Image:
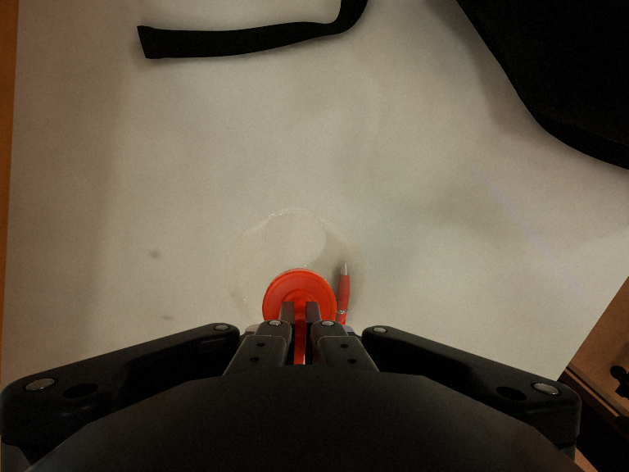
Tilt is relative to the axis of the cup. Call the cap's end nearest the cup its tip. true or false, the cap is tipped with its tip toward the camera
false
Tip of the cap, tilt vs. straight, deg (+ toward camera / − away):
-19.3°
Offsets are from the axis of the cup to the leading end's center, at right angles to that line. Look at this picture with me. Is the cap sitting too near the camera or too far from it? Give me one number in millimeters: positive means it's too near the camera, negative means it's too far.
-6 mm
